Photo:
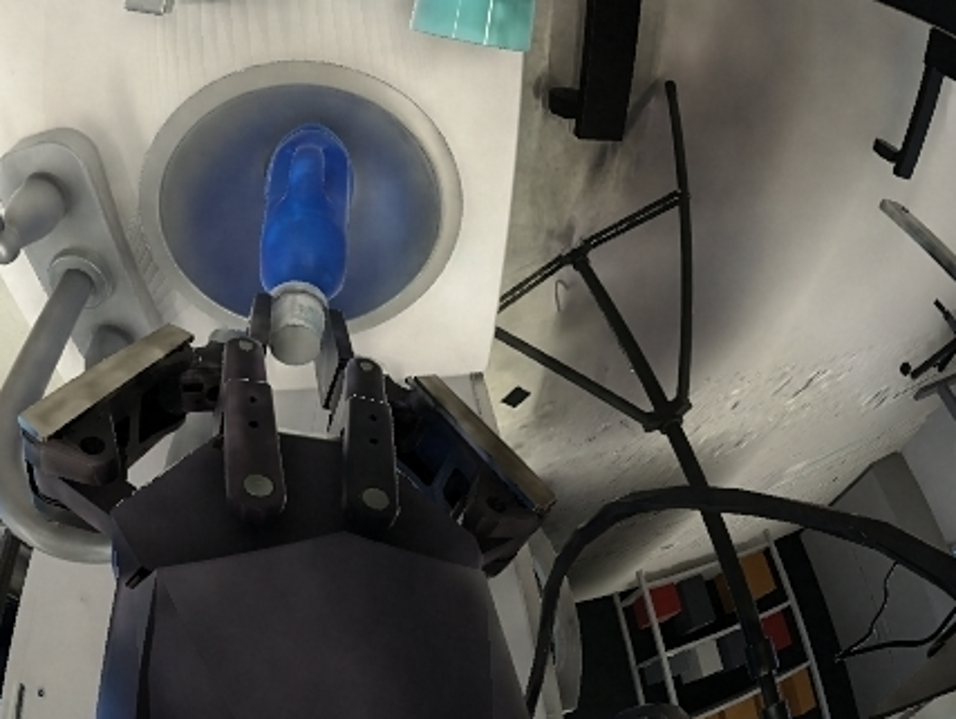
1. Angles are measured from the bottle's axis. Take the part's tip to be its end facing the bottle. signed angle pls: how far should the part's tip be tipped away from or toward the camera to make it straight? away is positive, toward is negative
-7°

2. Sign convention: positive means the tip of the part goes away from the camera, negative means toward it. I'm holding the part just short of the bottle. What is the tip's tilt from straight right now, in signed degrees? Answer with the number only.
7

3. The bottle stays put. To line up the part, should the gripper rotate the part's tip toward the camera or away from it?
Rotate the tip 7° toward the camera.

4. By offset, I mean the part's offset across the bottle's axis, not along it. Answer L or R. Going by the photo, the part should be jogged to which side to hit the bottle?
R

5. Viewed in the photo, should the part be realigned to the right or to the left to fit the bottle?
Right

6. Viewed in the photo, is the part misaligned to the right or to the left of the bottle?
Left
